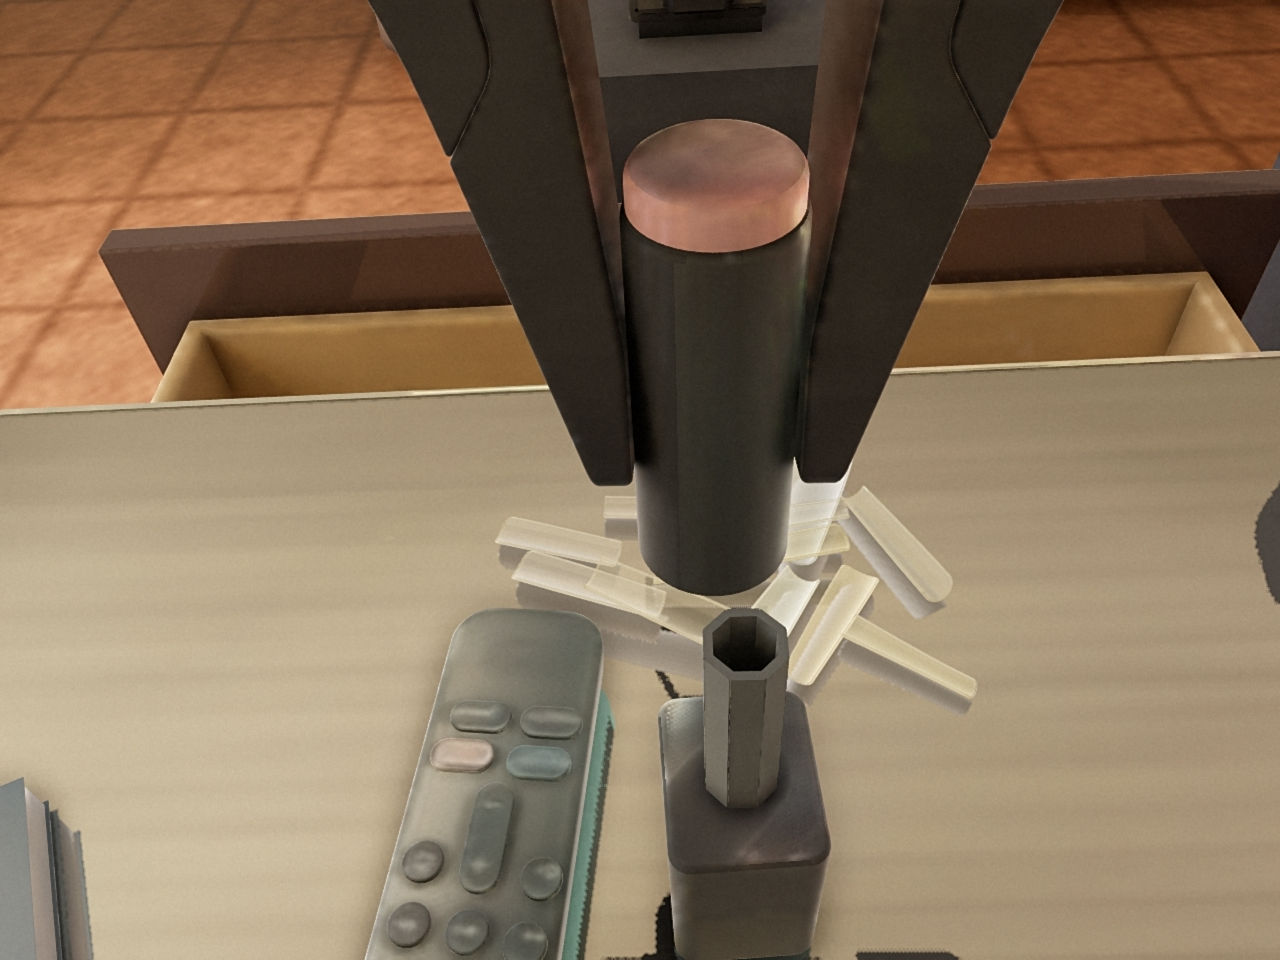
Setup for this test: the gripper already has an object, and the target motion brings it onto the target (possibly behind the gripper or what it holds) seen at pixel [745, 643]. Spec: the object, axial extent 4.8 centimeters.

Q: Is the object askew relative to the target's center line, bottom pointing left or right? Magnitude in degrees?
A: 0°
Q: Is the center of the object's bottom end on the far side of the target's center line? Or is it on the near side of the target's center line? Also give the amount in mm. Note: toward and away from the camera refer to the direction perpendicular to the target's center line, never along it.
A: Near side, 6.9 mm
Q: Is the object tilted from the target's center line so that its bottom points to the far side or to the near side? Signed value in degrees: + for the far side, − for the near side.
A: -1
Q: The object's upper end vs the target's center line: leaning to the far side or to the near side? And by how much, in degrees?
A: Far side, 1°
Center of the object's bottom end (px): (712, 536)
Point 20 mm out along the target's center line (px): (749, 554)
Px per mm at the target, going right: 7.1
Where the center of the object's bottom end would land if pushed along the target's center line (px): (713, 684)
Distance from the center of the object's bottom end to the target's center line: 8.2 mm
